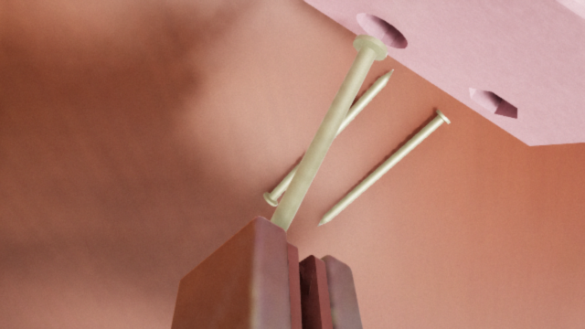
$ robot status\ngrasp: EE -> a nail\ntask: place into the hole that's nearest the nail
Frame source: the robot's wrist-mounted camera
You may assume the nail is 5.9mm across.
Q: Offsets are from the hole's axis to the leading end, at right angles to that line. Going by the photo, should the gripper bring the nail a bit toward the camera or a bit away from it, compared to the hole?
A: A bit away from the camera, 1.9 mm.
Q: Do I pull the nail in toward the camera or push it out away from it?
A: Push it out away from the camera, 1.9 mm.
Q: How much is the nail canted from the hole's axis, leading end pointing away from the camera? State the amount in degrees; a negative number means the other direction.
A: 10
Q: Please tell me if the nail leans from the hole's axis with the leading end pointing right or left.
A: Left
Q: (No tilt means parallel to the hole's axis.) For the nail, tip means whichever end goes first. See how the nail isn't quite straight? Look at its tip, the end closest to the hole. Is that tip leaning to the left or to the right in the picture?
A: Left
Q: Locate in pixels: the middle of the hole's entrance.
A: (381, 31)
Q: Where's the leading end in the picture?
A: (371, 45)
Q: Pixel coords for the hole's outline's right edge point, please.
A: (407, 47)
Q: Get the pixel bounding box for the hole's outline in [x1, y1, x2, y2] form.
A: [356, 12, 408, 48]
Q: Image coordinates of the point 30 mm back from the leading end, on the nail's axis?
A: (289, 205)
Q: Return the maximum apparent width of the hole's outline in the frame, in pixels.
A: 59 px
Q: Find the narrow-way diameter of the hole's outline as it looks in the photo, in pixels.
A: 20 px
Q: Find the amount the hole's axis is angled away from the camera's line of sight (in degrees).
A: 71°
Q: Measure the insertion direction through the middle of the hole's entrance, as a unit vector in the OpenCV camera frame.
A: [0.53, -0.85, 0.02]
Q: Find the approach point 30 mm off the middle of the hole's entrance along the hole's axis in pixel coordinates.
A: (287, 181)
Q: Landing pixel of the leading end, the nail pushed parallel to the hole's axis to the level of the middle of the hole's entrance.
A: (382, 27)
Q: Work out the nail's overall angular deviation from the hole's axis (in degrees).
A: 11°
